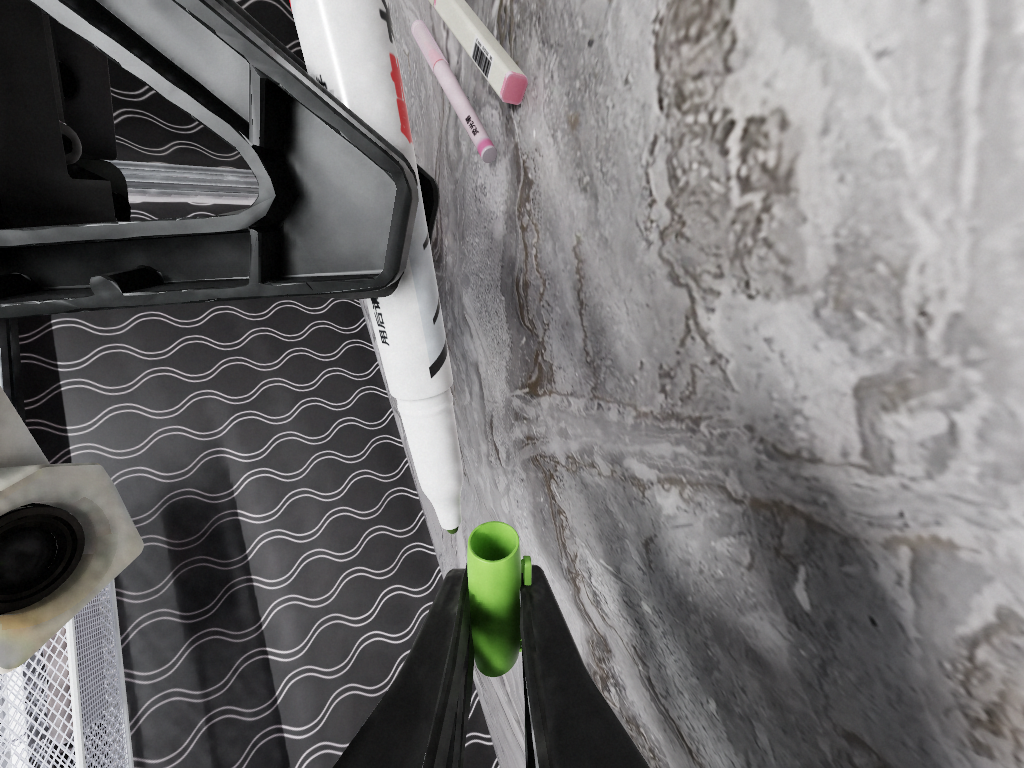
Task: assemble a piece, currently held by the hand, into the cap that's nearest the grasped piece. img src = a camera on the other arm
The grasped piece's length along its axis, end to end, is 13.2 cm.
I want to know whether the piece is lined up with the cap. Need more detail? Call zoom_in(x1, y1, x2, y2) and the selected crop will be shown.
zoom_in(300, 400, 560, 660)
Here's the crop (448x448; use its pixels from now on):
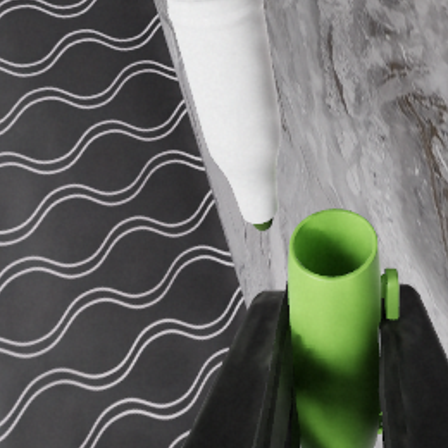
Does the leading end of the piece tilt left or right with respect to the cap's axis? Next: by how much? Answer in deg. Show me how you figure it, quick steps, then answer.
Leading end at (264, 228)
20 mm back along its center line: (233, 85)
If it were straight, that would be at (250, 86)
The difference has a component of 16.8 px left
At about 10.04 px/mm, that's 16.8 / 10.04 = 1.7 mm
Its back end leans asin(1.7 / 20) = 5° that way, so its leading end points right
Answer: right, 5°
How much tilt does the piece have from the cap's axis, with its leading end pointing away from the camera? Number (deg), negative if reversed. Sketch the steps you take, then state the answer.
If it were straight, the piece would be seen about 43° from end-on
It's seen about 45° from end-on
Its back end leans 45 - 43 = 2° away from the camera, so its leading end points toward the camera
Answer: -2
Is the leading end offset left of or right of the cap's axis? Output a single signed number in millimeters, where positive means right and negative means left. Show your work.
Leading end at (264, 228), cap at (333, 242)
Gap along the axis ≈ 5.3 mm
Pushed straight in, it lands at (267, 261)
Its miss has a component of 67.2 px left
Scale that way ≈ 8.37 px/mm
Offset = 67.2 / 8.37 = 8.0 mm
Answer: -8.0
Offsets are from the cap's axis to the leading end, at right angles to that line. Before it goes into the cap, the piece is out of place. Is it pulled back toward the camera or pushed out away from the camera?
Pulled back
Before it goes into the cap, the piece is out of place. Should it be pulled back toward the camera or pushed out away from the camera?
Pushed out
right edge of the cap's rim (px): (372, 237)
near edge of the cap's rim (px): (337, 275)
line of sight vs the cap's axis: 41°
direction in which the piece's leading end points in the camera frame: [0.09, 0.90, 0.43]
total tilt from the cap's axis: 5°
